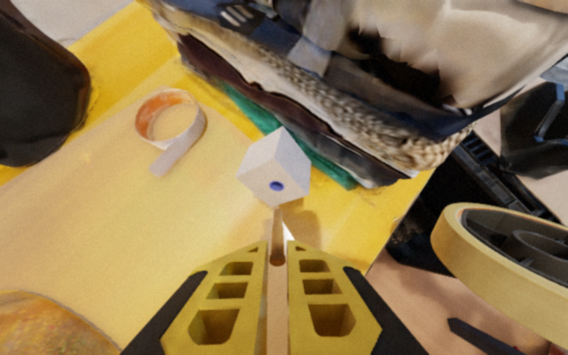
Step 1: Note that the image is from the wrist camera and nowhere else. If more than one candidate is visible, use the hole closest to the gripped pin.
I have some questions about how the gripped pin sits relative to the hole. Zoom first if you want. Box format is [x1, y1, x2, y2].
[220, 150, 330, 260]
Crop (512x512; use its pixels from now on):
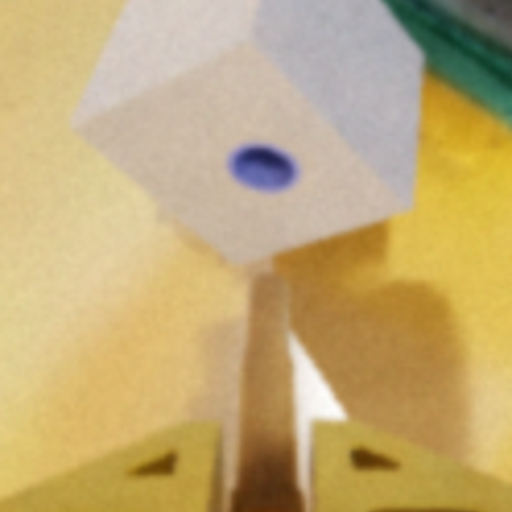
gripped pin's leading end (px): (267, 283)
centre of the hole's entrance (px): (263, 168)
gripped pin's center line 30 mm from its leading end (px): (267, 481)
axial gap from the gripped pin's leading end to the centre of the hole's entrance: 20.8 mm
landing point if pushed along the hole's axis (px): (290, 172)
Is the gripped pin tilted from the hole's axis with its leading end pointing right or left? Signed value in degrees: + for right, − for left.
-8
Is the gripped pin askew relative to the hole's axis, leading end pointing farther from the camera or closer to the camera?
farther
